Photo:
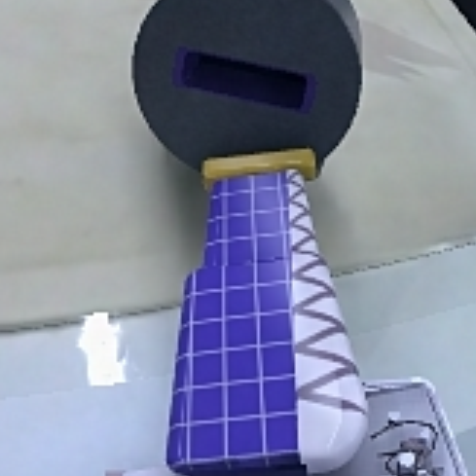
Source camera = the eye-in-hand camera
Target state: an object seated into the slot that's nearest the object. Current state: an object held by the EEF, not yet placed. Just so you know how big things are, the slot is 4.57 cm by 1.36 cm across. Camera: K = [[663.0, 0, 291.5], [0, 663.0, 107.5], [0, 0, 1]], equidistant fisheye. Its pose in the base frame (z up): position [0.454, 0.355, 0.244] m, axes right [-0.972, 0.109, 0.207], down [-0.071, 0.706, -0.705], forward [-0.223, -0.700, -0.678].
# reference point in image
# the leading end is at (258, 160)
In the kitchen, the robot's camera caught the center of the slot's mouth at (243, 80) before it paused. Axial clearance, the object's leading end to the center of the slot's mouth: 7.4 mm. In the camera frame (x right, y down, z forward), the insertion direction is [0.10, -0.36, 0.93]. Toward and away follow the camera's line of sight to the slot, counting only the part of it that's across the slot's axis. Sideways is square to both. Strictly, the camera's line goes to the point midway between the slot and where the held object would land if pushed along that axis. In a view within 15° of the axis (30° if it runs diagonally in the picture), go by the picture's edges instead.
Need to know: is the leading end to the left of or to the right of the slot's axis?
right
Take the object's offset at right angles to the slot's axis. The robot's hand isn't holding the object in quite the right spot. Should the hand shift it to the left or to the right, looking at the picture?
It should shift it to the left.
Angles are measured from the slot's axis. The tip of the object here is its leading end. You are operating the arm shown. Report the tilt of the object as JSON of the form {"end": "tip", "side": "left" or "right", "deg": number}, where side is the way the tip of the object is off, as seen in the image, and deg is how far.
{"end": "tip", "side": "left", "deg": 14.6}
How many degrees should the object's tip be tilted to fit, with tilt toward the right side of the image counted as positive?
14.6°
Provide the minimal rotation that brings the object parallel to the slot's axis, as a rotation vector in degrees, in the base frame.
[12, 1, -13]
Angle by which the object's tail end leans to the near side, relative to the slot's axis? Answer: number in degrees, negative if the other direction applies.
-9.9
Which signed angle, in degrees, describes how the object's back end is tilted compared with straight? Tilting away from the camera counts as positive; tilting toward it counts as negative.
+9.9°
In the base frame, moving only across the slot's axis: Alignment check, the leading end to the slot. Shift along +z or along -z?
+z
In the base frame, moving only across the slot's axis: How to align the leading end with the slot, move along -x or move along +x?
+x
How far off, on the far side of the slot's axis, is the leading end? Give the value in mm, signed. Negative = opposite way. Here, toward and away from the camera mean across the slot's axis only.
24
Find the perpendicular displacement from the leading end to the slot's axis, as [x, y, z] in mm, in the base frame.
[9.9, -12.5, 24.0]
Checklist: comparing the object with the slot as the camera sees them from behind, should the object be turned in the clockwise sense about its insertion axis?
Yes
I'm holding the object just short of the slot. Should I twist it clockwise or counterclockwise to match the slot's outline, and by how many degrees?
Clockwise, 15.5 degrees.
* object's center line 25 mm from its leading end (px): (261, 208)
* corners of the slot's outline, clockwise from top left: (185, 50), (308, 76), (301, 111), (180, 84)
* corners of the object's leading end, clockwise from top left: (202, 157), (312, 145), (313, 162), (206, 174)
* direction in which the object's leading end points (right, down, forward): [-0.08, -0.58, 0.81]
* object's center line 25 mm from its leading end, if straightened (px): (247, 193)
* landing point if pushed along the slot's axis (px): (261, 151)
